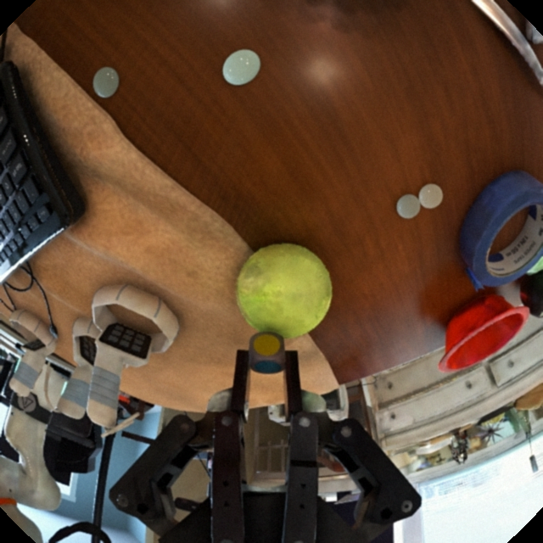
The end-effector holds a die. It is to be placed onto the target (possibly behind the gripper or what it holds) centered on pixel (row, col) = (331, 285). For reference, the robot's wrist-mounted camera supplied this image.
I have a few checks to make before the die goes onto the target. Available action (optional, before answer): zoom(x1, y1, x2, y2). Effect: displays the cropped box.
zoom(210, 270, 330, 390)
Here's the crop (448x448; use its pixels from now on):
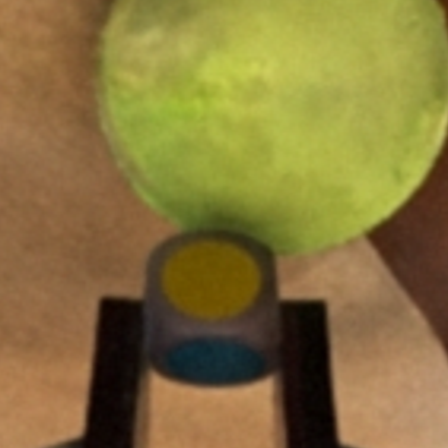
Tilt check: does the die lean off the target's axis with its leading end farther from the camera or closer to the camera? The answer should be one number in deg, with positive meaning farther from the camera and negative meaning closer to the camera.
3
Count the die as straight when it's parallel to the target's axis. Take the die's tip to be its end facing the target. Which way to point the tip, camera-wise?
Toward the camera.
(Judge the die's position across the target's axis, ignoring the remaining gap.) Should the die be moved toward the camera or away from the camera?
toward the camera
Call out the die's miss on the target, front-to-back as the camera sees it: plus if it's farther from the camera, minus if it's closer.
+5 mm
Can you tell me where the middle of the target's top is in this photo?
(280, 227)
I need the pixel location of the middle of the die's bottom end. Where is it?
(212, 261)
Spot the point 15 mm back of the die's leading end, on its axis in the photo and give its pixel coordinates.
(212, 340)
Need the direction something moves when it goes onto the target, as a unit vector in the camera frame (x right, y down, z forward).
[0.00, -0.69, 0.73]
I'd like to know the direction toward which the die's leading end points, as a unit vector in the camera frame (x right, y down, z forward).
[-0.01, -0.64, 0.77]
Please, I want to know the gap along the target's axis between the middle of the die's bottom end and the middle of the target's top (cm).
0.3 cm
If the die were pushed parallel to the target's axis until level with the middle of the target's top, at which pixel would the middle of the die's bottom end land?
(212, 245)
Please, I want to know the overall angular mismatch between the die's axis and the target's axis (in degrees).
3 degrees
